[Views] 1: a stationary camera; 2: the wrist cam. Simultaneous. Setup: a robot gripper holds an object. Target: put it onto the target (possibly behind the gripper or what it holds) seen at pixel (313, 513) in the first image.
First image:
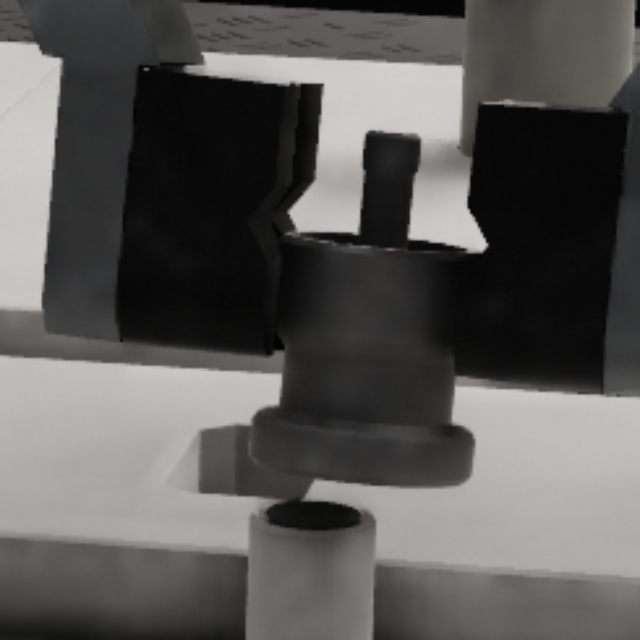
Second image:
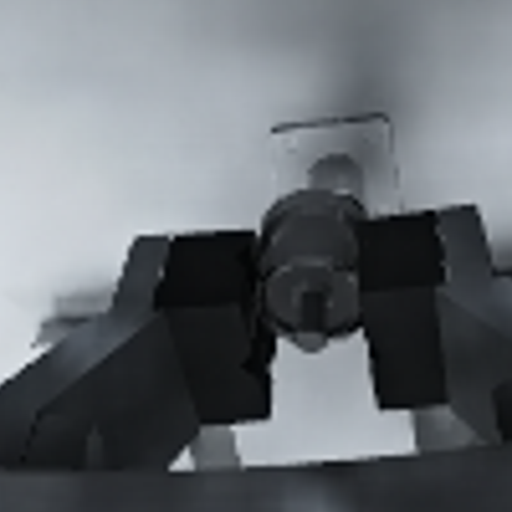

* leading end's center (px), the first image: [359, 471]
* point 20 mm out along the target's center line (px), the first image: [322, 213]
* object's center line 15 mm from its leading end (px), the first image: [382, 242]
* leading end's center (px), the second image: [316, 234]
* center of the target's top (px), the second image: [337, 220]
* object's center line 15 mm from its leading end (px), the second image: [312, 304]
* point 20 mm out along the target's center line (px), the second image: [339, 287]
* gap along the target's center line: 2.9 mm
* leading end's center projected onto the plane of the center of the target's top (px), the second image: [316, 226]
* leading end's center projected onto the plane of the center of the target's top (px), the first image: [357, 514]
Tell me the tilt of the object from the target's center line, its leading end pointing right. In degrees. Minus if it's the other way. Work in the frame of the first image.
-4
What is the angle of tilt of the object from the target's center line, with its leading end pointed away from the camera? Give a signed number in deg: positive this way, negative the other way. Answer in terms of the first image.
-9
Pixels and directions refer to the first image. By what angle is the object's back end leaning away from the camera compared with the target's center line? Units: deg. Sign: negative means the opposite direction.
9
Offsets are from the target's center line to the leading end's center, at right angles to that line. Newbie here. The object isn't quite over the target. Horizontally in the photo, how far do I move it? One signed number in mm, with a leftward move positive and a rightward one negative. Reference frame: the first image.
+2.9 mm
